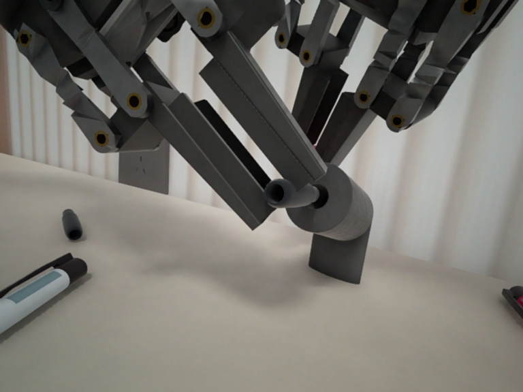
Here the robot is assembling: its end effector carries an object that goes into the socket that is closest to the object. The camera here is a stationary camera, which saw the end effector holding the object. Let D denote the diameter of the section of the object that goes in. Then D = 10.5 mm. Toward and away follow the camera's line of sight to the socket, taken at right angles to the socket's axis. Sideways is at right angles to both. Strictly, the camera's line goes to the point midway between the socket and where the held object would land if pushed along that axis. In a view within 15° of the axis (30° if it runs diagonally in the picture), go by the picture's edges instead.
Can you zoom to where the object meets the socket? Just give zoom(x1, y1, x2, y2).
zoom(260, 150, 360, 250)
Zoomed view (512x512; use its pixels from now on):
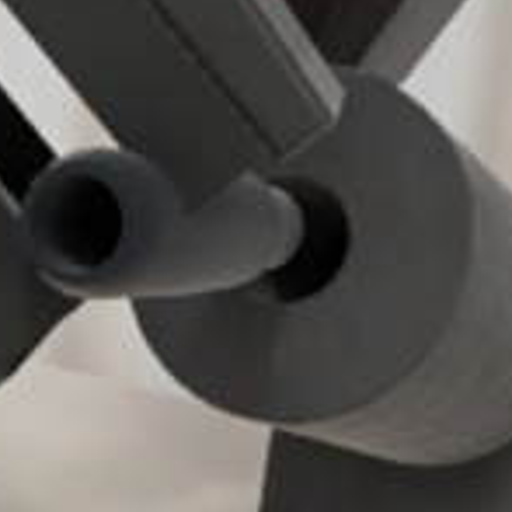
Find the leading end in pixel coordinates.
x=261, y=227
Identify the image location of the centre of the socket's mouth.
x=286, y=238
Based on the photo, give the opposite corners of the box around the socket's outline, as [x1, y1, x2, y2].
[226, 176, 349, 302]
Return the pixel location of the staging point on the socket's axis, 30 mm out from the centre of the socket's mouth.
x=151, y=162
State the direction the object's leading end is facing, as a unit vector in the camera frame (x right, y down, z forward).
[0.39, 0.00, 0.92]
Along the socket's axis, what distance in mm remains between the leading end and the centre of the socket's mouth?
5 mm
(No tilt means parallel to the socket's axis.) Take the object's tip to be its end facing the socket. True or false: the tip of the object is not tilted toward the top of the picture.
False
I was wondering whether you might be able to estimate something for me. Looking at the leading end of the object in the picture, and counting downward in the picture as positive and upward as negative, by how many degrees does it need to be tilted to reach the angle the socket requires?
+6°
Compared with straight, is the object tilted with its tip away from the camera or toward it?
It's tilted with its tip away from the camera.
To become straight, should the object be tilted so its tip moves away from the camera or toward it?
It should be tilted so its tip moves toward the camera.
